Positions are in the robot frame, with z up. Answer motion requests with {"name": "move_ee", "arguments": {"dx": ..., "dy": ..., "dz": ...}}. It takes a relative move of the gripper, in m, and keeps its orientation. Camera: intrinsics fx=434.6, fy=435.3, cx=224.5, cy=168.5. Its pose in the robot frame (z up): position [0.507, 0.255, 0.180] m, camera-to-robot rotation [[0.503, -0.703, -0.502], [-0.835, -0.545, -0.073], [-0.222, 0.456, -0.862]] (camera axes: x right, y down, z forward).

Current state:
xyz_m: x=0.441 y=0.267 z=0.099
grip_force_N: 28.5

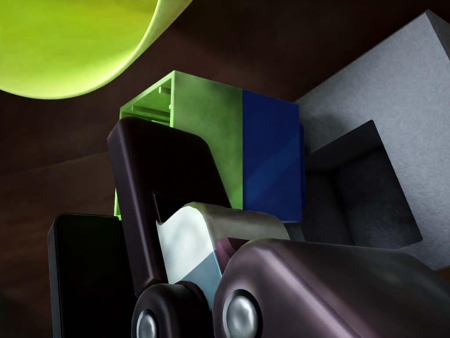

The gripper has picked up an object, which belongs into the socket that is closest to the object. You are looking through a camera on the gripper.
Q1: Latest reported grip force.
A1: 28.5 N
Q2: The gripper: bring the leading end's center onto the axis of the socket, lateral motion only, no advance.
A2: {"name": "move_ee", "arguments": {"dx": 0.009, "dy": -0.014, "dz": 0.013}}
